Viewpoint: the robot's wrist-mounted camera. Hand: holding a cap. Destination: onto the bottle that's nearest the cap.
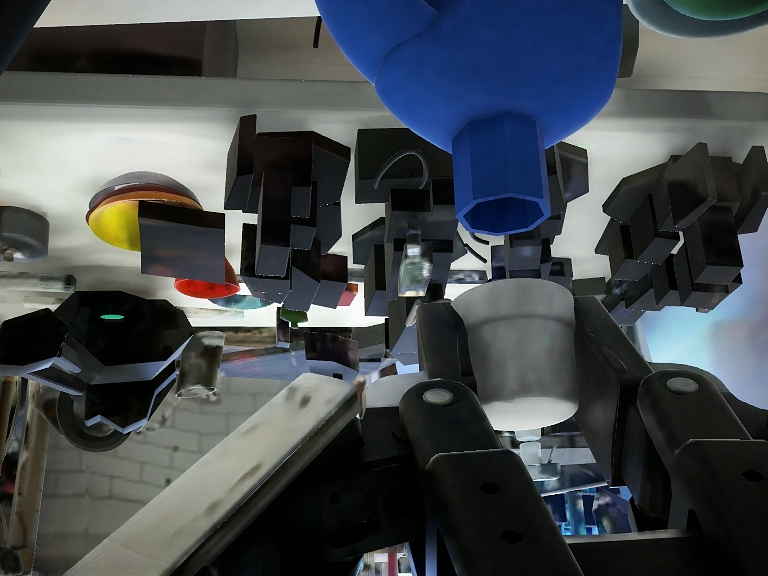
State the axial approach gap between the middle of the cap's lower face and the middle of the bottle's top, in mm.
20.6
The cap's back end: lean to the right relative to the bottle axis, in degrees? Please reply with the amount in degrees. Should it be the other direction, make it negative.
2.1
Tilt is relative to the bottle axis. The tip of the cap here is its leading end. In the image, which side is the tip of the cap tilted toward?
Left
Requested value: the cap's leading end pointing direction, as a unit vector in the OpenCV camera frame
[-0.04, -0.89, 0.46]
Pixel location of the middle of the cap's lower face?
[509, 306]
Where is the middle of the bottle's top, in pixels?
[503, 215]
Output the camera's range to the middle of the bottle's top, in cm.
17.9 cm
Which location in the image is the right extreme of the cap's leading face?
[573, 299]
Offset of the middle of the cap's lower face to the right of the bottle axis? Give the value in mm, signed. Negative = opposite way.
-0.2
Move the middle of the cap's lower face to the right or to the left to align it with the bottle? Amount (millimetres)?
0.2 mm right
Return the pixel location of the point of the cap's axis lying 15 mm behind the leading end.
[518, 375]
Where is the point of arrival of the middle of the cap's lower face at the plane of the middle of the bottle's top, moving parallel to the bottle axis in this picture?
[502, 215]
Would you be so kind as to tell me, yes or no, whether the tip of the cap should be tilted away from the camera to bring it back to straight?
No
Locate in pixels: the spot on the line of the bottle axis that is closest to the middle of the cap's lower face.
[510, 306]
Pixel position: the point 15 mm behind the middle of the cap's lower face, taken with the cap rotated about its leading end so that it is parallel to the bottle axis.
[515, 378]
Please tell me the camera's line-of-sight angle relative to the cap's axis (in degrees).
64.8
